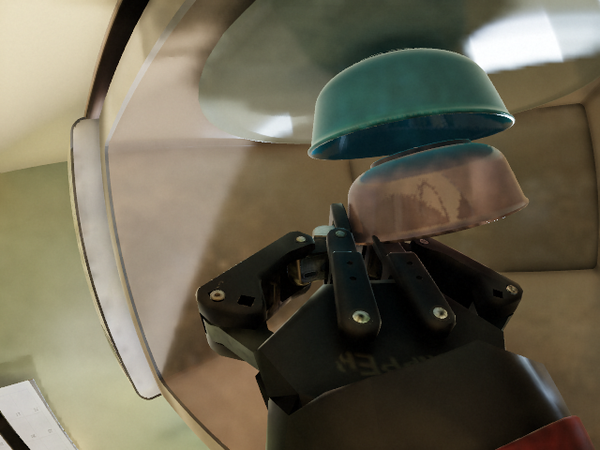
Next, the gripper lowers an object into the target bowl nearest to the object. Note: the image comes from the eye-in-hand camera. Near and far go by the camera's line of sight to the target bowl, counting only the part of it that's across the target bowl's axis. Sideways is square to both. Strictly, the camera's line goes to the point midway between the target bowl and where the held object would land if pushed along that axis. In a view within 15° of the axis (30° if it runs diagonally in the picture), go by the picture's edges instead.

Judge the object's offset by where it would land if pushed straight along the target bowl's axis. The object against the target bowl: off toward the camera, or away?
away
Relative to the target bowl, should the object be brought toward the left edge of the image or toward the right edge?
It should be brought toward the left edge.
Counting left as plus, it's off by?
-3 mm
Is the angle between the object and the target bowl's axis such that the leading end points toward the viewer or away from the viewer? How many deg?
Away, 1°
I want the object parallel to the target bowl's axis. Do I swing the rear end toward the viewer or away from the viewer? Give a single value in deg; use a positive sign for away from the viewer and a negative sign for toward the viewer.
1
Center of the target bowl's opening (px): (411, 140)
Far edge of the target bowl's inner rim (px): (414, 151)
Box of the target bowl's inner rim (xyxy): [312, 112, 510, 159]
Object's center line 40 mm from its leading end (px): (436, 218)
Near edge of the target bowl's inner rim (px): (405, 118)
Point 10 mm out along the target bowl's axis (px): (415, 158)
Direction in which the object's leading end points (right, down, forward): [-0.24, -0.97, -0.03]
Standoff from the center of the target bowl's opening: 6 mm
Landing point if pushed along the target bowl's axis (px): (418, 143)
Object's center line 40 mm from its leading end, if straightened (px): (430, 218)
